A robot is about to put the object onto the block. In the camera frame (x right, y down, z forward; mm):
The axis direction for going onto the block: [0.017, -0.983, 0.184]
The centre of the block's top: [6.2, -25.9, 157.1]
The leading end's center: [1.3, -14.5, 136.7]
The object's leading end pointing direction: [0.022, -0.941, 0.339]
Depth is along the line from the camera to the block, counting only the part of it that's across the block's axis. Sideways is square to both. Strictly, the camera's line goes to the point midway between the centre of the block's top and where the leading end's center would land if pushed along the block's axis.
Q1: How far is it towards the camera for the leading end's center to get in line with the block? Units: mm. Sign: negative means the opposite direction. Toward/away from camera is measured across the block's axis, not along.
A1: -18

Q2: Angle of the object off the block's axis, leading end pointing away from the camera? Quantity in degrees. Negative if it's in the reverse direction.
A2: +9

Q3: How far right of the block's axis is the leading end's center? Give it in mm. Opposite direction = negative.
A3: -4
